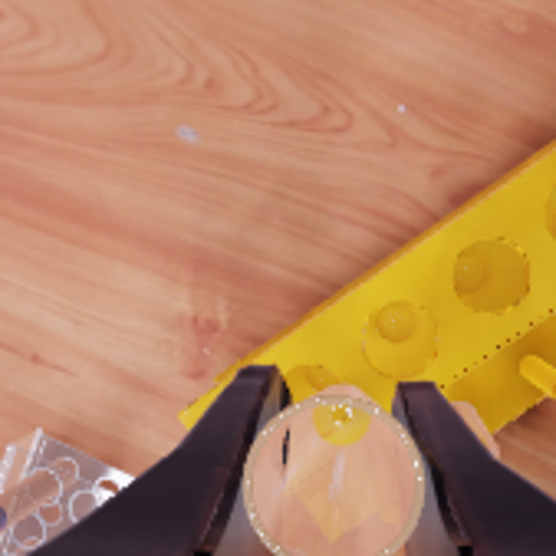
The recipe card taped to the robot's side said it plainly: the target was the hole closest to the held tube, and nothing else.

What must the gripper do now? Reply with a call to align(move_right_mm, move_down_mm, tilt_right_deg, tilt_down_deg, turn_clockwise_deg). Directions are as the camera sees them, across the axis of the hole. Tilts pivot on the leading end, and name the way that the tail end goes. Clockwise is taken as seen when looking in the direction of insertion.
align(-9.7, -2.8, -2, 7, 0)
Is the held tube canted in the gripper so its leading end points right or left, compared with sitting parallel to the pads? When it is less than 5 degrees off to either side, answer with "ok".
ok
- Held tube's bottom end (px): [342, 415]
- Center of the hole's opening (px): [309, 402]
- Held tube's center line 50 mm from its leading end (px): [341, 423]
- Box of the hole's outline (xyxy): [271, 365, 347, 440]
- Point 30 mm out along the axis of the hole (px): [301, 420]
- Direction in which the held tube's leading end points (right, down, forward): [0.04, 0.06, 1.00]
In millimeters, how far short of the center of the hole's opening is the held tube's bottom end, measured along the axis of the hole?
Unclear when looking along the axis: roughly 0 to 17 mm. A side view would help.
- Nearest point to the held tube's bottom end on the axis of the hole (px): [308, 405]
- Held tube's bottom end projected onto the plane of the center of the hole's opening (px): [342, 412]
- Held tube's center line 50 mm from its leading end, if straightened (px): [334, 449]
